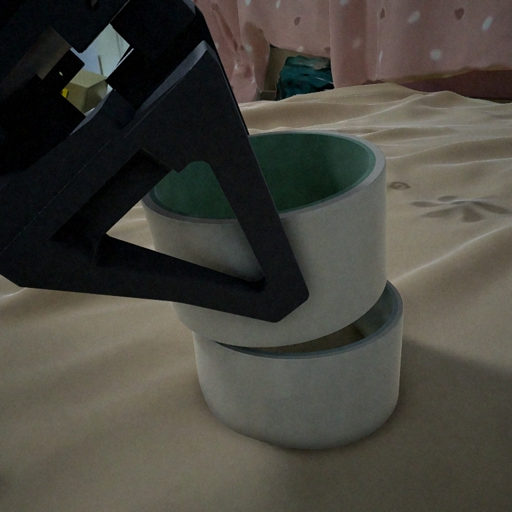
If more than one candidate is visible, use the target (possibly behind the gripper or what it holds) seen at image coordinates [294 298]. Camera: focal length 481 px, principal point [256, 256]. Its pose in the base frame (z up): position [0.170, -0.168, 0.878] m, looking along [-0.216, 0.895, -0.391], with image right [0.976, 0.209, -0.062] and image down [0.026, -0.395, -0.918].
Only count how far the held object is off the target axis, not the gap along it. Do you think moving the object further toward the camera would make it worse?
No
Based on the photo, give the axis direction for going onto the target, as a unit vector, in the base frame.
[0.00, 0.00, -1.00]
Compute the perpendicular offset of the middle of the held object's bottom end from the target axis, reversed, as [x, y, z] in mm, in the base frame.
[7.7, -2.7, 0.0]
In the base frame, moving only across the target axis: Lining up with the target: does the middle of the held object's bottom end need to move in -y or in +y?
-y
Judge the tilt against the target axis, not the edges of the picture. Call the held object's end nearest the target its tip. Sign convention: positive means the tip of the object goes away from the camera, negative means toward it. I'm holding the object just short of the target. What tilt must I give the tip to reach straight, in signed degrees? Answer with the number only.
-7
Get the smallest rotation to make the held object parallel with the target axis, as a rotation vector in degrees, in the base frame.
[-8, 3, 0]
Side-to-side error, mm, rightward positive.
-7.1 mm
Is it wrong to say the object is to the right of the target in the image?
Yes
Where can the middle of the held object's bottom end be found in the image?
[276, 275]
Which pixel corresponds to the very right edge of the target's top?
[401, 294]
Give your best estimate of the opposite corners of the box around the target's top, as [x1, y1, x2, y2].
[190, 256, 403, 359]
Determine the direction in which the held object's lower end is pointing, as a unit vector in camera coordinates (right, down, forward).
[0.14, 0.85, 0.50]
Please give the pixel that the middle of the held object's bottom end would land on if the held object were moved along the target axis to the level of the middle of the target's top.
[277, 294]
